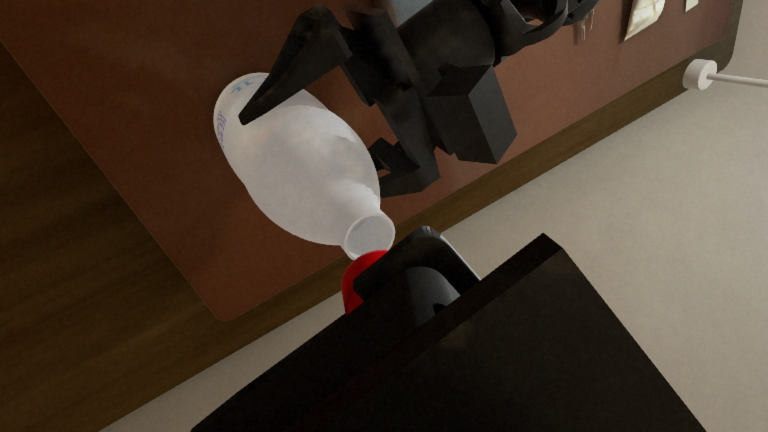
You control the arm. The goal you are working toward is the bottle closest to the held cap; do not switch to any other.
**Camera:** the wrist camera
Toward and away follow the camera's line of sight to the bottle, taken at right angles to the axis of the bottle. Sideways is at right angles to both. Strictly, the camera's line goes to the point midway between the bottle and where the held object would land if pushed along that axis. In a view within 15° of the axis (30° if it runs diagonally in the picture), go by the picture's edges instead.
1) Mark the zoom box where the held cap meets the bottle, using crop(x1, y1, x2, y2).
crop(280, 200, 440, 360)
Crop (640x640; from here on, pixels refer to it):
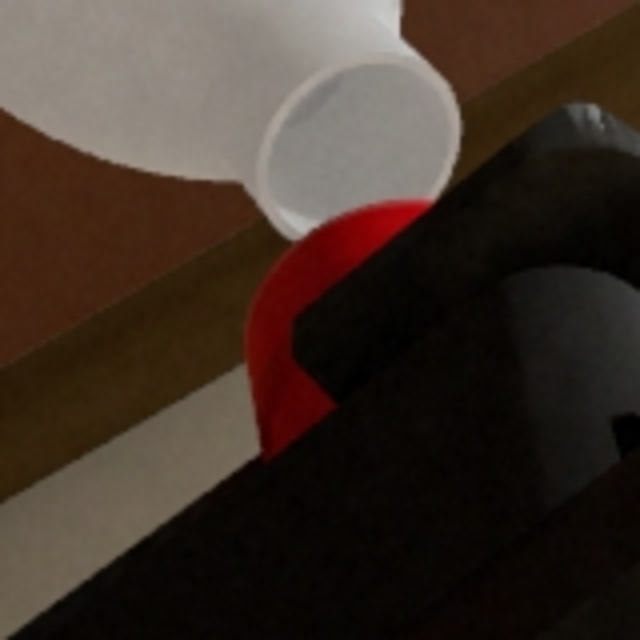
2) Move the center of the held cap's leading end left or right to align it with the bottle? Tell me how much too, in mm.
9.0 mm right
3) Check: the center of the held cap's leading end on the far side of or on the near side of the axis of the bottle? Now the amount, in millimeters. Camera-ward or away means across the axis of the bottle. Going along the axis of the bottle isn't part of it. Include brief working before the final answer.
Leading end at (399, 329), bottle at (362, 154)
Gap along the axis ≈ 21.0 mm
Pushed straight on, it lands at (316, 227)
Its miss has a component of 24.5 px to the far side
Scale that way ≈ 7.08 px/mm
Offset = 24.5 / 7.08 = 3.5 mm
Answer: 3.5 mm to the far side
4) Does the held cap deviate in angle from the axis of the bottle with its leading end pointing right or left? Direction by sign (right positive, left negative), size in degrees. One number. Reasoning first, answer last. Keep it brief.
Leading end at (399, 329)
10 mm back along its center line: (416, 391)
If it were straight, that would be at (444, 386)
The difference has a component of 24.5 px left
At about 10.56 px/mm, that's 24.5 / 10.56 = 2.3 mm
Its tail end leans asin(2.3 / 10) = 13° that way, so its leading end points right
Answer: +13
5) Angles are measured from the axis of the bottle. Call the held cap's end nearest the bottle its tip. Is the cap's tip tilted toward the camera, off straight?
No.
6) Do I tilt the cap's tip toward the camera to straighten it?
Yes.
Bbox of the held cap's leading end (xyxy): [243, 196, 548, 452]
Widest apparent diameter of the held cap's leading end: 310 px
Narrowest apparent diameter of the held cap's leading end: 250 px
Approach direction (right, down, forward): [-0.45, -0.41, 0.79]
